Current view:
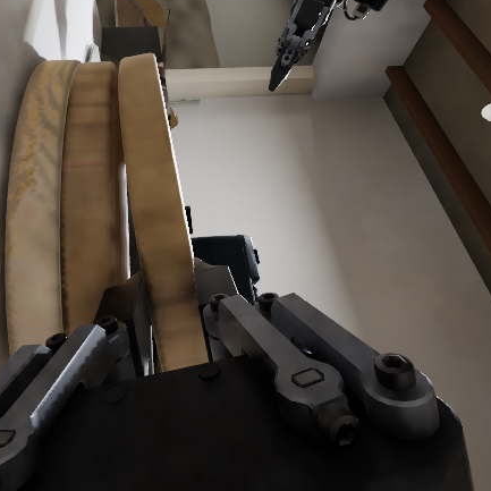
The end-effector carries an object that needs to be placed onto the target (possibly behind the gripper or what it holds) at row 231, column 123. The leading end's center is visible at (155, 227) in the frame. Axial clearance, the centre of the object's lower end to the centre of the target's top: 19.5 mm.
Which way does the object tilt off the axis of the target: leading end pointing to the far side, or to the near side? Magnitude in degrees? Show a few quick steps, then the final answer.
If it were straight, the object would be seen about 92° from end-on
It's seen about 86° from end-on
Its tail end leans 92 - 86 = 6° to the near side, so its leading end points to the far side
=> Far side, 6°
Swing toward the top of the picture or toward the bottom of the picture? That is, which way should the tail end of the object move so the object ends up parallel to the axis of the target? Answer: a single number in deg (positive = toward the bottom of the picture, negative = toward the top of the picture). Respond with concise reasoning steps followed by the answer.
Leading end at (155, 227)
10 mm back along its center line: (171, 224)
If it were straight, that would be at (171, 226)
The difference has a component of 2.1 px toward the top of the picture
At about 1.7 px/mm, that's 2.1 / 1.7 = 1.2 mm
Its tail end leans asin(1.2 / 10) = 7° that way, so its leading end points toward the bottom of the picture
=> +7
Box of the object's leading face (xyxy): [117, 60, 187, 431]
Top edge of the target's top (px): (117, 73)
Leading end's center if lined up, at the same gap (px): (155, 229)
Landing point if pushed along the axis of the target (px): (122, 229)
